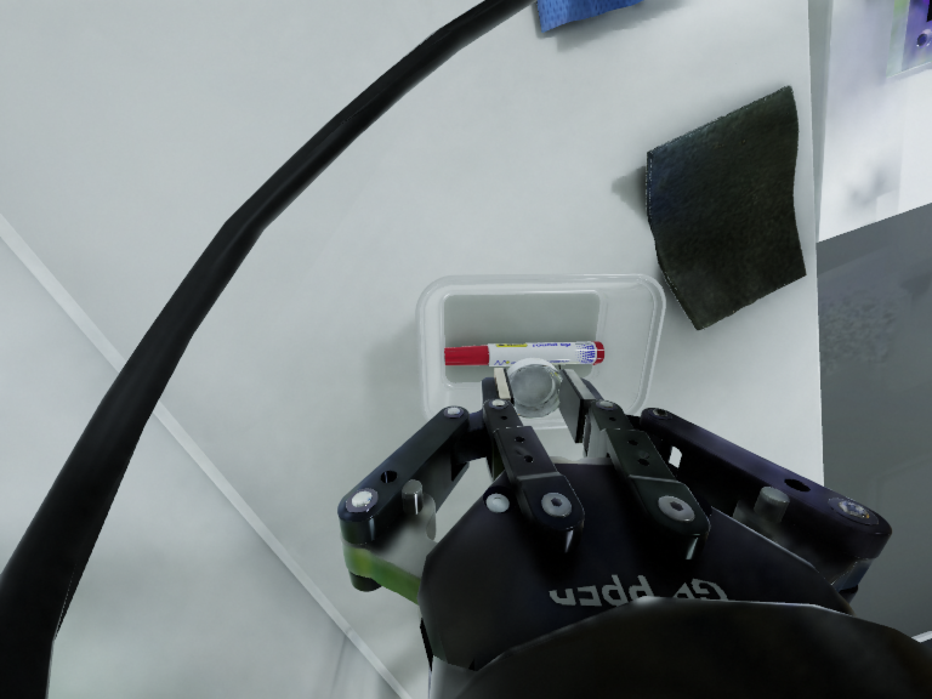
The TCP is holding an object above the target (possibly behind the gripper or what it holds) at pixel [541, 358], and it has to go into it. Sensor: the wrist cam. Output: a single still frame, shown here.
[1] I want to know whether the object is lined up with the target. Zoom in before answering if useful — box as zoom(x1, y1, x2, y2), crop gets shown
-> zoom(240, 60, 780, 600)
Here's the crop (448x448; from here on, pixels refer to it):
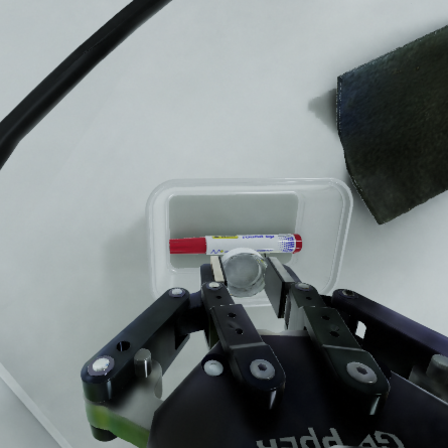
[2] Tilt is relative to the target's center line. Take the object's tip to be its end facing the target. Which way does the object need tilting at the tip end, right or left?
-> Left
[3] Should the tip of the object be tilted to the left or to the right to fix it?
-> The tip should be tilted to the left.
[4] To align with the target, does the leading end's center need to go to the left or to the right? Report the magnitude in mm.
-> right, 21.7 mm
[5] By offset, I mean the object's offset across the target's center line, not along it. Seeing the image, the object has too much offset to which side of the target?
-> The left
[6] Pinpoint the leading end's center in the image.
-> (241, 269)
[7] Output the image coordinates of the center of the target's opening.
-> (250, 248)
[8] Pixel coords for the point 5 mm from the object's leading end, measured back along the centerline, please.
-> (242, 272)
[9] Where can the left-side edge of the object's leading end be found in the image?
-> (217, 268)
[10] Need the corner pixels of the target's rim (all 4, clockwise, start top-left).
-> (147, 183), (354, 181), (332, 300), (154, 309)
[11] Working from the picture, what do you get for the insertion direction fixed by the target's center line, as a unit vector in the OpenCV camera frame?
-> [-0.09, -0.29, 0.95]
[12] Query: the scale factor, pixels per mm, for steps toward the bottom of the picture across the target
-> 1.1
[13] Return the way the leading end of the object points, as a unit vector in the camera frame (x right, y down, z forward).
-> [0.03, -0.33, 0.94]
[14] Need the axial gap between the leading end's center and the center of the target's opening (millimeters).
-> 45.5 mm
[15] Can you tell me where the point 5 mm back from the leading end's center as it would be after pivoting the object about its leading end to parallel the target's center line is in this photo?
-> (243, 272)
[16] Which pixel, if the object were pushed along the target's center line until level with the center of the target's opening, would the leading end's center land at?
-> (225, 247)
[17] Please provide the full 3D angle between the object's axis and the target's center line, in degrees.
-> 7 degrees
